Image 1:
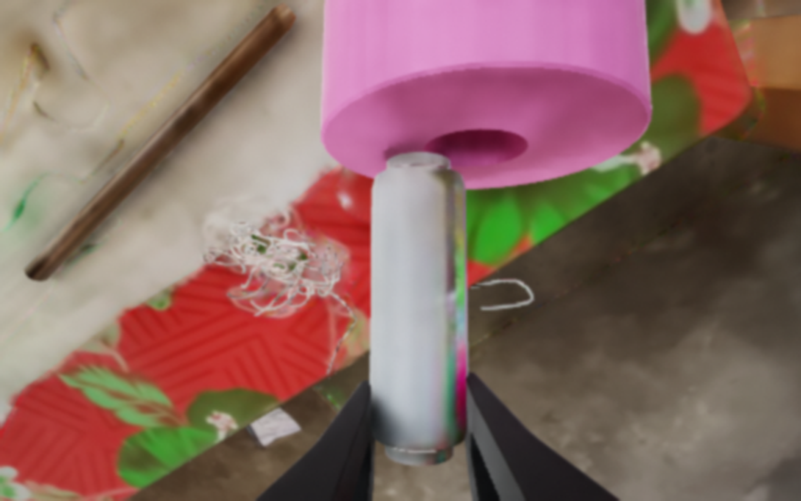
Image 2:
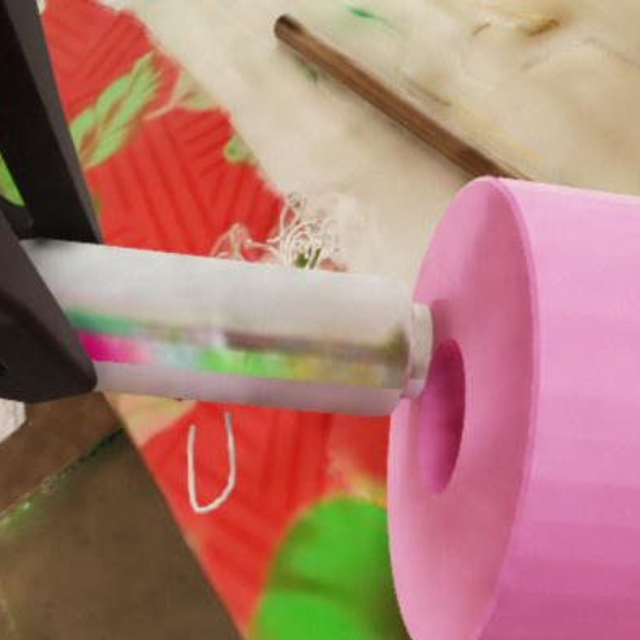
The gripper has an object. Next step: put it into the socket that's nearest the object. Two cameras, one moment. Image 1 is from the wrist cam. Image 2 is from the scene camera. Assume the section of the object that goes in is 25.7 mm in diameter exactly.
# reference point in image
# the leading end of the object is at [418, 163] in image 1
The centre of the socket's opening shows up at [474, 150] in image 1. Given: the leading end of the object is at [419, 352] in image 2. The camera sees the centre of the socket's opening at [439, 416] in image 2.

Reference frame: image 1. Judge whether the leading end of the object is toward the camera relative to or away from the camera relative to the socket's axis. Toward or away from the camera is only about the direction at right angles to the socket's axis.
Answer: away

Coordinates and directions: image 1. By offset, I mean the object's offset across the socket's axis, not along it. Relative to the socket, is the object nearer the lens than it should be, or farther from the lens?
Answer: Farther

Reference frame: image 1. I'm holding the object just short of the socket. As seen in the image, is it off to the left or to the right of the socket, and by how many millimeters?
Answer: To the left, 15.2 mm

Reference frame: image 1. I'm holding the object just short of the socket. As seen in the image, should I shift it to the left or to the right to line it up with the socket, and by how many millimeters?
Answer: To the right, 15.2 mm
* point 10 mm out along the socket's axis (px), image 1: [474, 186]
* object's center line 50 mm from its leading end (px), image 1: [419, 346]
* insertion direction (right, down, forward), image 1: [0.01, -0.99, 0.11]
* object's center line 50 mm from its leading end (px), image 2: [146, 323]
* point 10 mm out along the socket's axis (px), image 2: [383, 410]
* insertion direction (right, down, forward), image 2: [0.99, 0.10, 0.12]
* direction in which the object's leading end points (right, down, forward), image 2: [0.99, 0.10, 0.11]
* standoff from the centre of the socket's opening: 2.3 mm
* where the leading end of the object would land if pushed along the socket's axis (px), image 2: [431, 353]
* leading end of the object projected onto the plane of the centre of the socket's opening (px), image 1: [418, 155]
